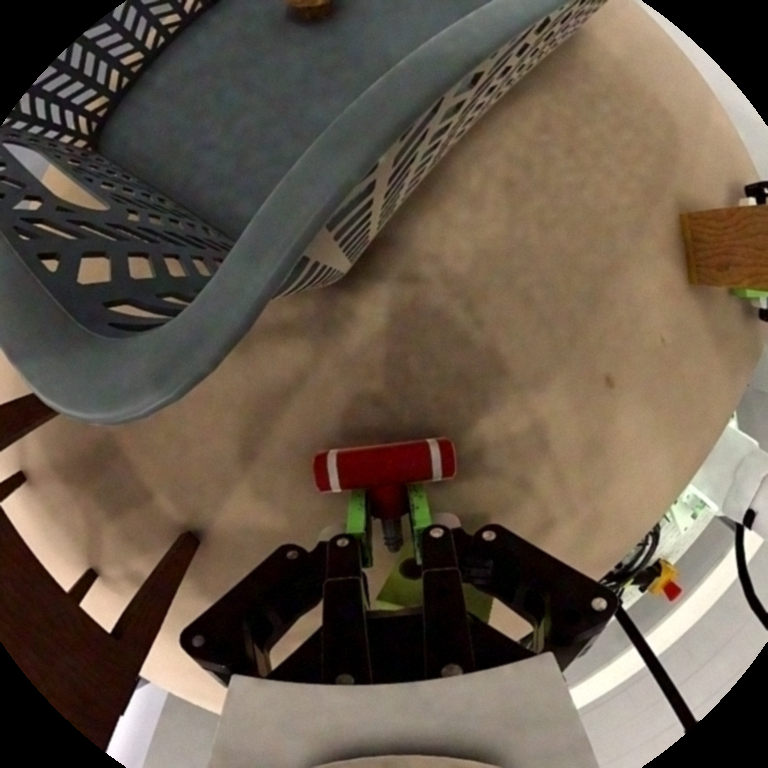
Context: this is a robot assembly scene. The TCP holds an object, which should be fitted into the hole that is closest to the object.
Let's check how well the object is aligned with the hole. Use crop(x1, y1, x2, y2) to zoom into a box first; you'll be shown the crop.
crop(330, 500, 460, 630)
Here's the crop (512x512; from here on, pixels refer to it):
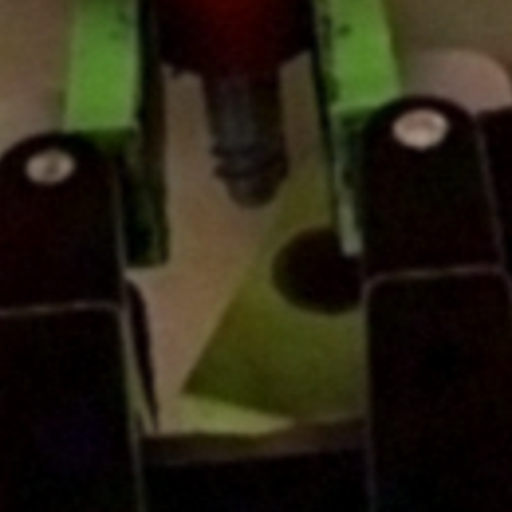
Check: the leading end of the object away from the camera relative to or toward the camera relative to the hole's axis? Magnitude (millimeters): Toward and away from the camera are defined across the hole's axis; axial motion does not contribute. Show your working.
Leading end at [255, 199], hole at [334, 268]
Gap along the axis ≈ 12.5 mm
Pushed straight in, it lands at [263, 260]
Its miss has a component of 16.0 px away from the camera
Scale that way ≈ 5.31 px/mm
Offset = 16.0 / 5.31 = 3.0 mm
=> away, 3.0 mm
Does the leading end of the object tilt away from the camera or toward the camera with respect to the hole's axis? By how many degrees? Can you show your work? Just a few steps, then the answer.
If it were straight, the object would be seen about 44° from end-on
It's seen about 58° from end-on
Its tail end leans 58 - 44 = 14° away from the camera, so its leading end points toward the camera
=> toward, 14°
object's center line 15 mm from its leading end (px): [243, 101]
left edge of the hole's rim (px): [283, 274]
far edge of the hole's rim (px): [329, 233]
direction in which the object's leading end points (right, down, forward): [0.11, 0.99, 0.04]
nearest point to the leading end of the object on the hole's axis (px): [328, 207]
